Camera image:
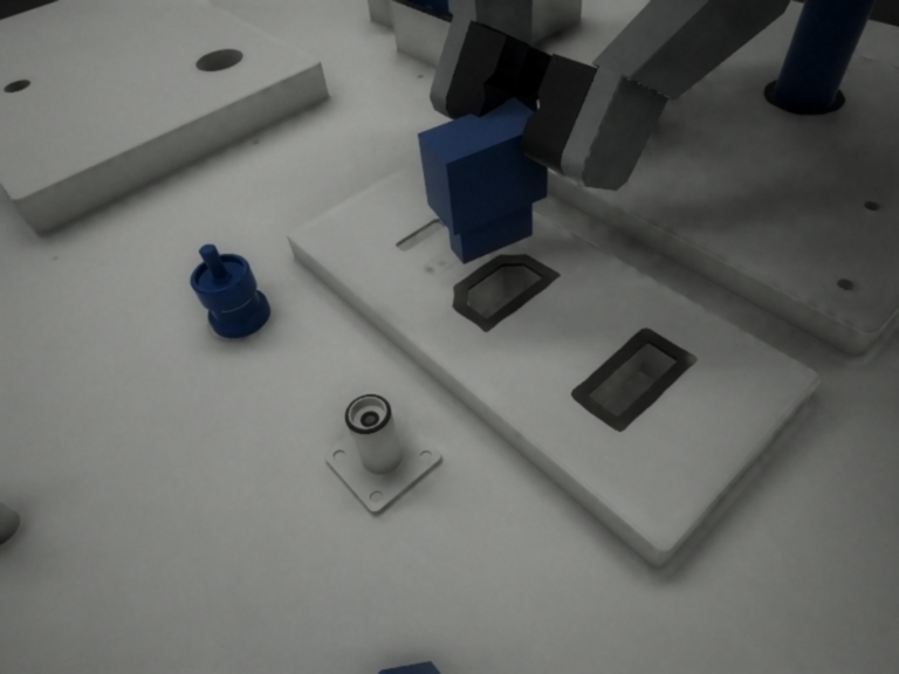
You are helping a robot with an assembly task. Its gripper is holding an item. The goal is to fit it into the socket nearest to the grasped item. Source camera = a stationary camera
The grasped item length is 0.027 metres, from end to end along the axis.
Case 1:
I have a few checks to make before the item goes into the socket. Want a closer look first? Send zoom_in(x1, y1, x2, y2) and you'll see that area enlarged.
zoom_in(330, 50, 650, 370)
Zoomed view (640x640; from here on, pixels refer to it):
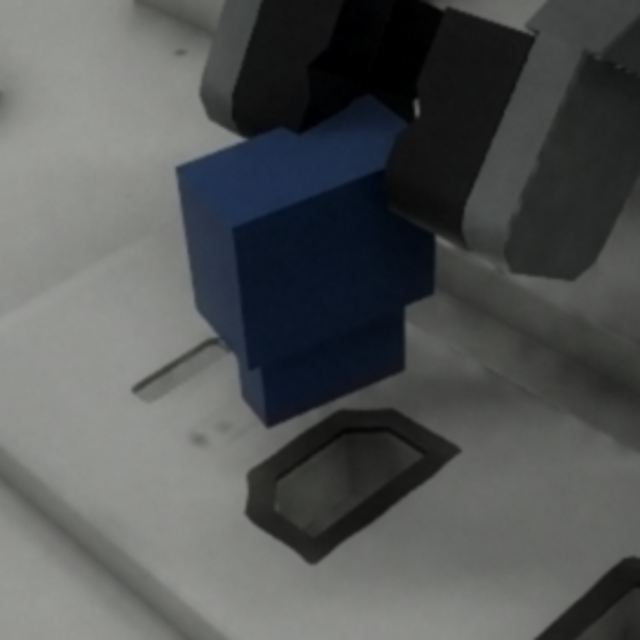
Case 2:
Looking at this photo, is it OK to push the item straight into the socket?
Not yet. Move the item 2.1 mm right and 3.5 mm toward the camera. Then push it straight in.
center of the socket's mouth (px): [341, 473]
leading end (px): [319, 379]
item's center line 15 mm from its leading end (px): [311, 263]
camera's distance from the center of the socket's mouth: 13.9 cm
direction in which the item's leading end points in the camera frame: [0.10, 0.64, 0.76]
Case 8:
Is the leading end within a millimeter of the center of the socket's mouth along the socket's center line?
no
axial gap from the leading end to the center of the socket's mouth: 11.1 mm
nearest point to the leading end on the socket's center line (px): [339, 400]
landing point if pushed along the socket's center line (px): [322, 452]
